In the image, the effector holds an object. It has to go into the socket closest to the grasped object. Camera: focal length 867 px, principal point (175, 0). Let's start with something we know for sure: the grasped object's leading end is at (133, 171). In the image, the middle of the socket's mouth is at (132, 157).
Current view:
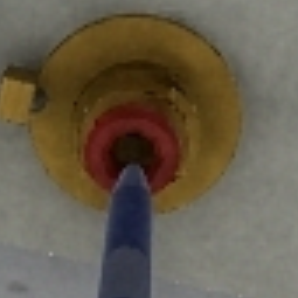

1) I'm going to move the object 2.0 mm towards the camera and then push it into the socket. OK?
Not yet. Swing the object's tail end 6.0 deg towards the camera, pivoting on its leading end. Then make that move, and guide it straight in.
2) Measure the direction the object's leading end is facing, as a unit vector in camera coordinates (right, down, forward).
[-0.01, -0.33, 0.95]
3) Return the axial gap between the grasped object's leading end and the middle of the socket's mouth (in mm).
1.7 mm
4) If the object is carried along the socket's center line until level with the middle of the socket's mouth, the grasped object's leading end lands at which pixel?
(133, 167)
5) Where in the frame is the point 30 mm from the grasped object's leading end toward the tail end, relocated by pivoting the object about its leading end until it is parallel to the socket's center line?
(126, 254)
